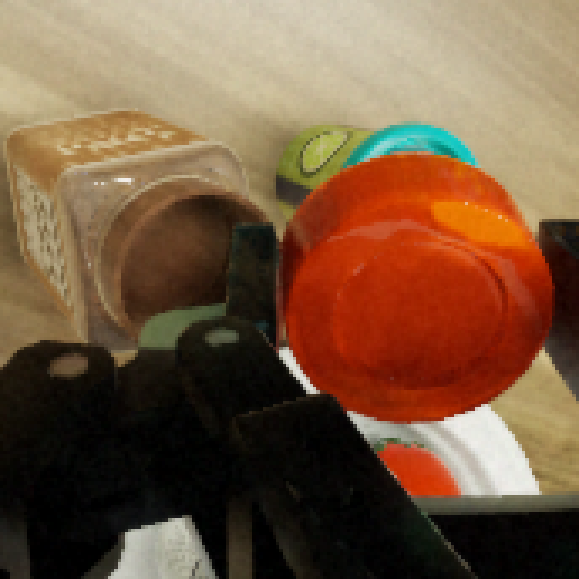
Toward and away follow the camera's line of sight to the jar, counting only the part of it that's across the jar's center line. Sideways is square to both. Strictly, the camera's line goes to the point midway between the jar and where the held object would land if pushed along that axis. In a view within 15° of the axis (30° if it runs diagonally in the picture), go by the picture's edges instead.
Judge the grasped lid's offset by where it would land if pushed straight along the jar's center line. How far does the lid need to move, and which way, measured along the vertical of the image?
20.9 mm toward the bottom
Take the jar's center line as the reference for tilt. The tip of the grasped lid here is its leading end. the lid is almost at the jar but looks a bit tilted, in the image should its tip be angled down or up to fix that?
its tip should be angled down.
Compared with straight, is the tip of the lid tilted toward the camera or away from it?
The tip is tilted 10° away from the camera.
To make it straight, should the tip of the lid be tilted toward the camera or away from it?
The tip should be tilted 10° toward the camera.
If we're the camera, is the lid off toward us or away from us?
away from us
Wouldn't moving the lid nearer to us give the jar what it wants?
Yes
